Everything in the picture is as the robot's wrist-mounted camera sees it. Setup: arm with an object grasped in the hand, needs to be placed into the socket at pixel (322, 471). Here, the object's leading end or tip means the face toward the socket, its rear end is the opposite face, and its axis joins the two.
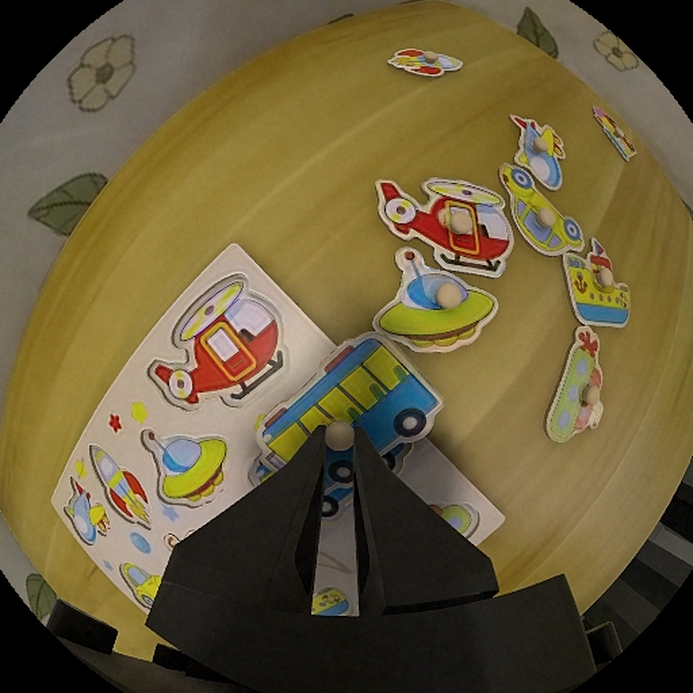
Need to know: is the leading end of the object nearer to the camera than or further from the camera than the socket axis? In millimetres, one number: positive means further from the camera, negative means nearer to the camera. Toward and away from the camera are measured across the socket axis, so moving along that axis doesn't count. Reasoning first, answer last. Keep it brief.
Leading end at (341, 427), socket at (322, 471)
Gap along the axis ≈ 10.2 mm
Pushed straight in, it lands at (342, 421)
Its miss has a component of 52.9 px nearer to the camera
Scale that way ≈ 2.02 px/mm
Offset = 52.9 / 2.02 = 26.2 mm
Final answer: -26.2
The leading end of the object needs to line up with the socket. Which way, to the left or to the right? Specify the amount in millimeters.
left, 4.9 mm
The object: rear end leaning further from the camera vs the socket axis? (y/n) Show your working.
If it were straight, the object would be seen about 15° from end-on
It's seen about 30° from end-on
Its rear end leans 30 - 15 = 15° further from the camera, so its leading end points nearer to the camera
Final answer: yes
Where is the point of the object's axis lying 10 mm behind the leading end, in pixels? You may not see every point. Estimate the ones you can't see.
(340, 439)
